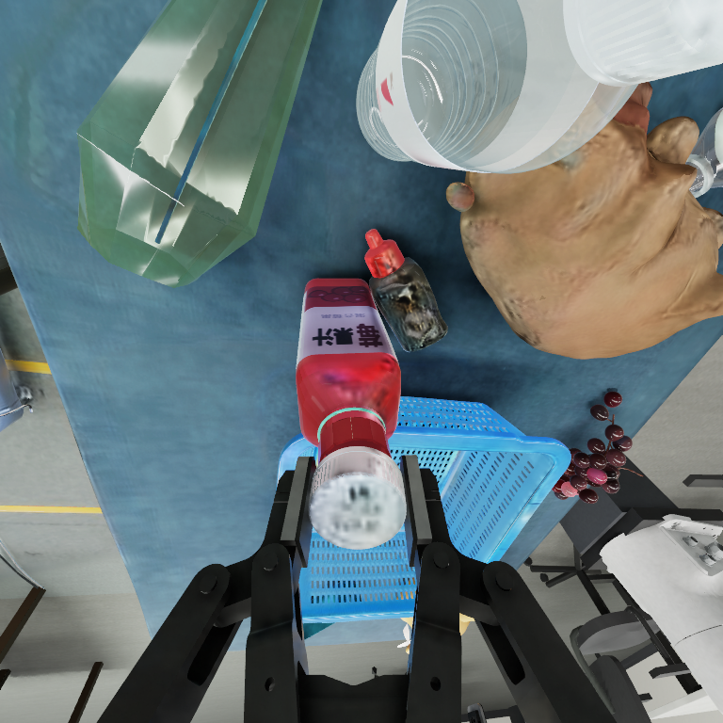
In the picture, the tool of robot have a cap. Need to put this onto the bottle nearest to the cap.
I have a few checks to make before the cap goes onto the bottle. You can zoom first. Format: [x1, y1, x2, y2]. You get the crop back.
[270, 410, 420, 560]
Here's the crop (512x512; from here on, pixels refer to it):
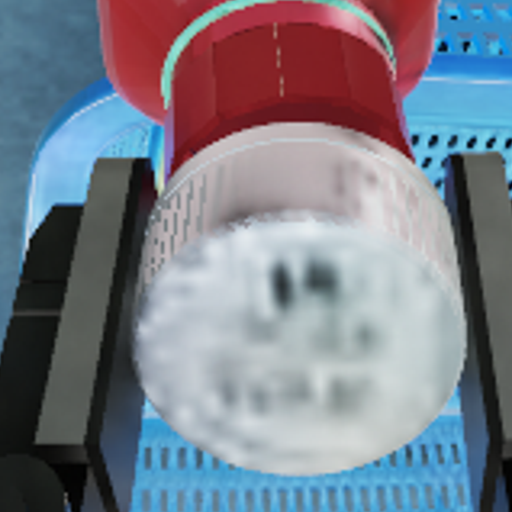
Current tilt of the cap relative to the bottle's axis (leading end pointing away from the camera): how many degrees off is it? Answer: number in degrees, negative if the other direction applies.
13.8
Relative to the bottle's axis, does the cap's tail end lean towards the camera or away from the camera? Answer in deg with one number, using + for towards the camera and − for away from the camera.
13.8
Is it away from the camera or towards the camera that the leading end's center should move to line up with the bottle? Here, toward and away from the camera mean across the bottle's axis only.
Towards
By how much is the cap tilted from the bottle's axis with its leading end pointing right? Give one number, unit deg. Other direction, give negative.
5.0
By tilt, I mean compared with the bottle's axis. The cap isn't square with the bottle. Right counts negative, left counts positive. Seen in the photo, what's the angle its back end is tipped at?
5.0°
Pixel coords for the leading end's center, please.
(299, 254)
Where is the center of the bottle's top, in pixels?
(291, 183)
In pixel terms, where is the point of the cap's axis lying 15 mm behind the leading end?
(298, 343)
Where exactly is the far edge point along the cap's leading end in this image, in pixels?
(310, 374)
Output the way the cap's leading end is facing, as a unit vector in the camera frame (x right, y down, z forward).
[0.00, -0.34, 0.94]
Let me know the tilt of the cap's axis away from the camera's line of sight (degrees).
40.5°
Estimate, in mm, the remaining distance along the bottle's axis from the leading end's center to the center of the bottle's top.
10 mm
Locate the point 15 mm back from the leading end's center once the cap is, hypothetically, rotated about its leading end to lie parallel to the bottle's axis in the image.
(312, 363)
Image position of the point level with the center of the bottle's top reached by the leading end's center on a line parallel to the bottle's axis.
(293, 194)
